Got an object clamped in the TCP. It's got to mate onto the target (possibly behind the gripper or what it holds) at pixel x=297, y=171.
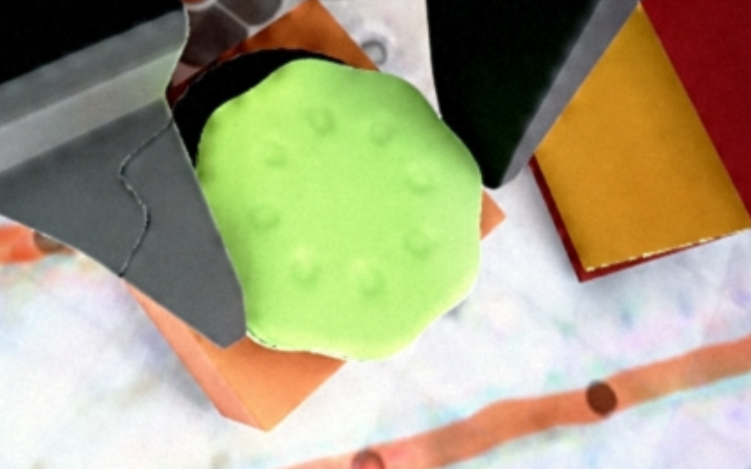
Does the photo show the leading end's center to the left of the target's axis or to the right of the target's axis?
Right
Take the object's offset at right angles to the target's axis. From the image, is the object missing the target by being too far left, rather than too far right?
No
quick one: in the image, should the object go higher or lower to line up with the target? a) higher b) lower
a
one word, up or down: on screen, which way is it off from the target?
down
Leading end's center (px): (327, 211)
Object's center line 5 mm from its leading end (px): (335, 204)
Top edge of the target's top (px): (294, 44)
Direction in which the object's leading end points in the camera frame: [-0.16, 0.32, 0.94]
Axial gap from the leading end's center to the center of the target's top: 2.3 mm
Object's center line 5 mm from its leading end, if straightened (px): (335, 203)
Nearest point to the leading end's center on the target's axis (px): (301, 167)
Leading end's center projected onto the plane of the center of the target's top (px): (323, 214)
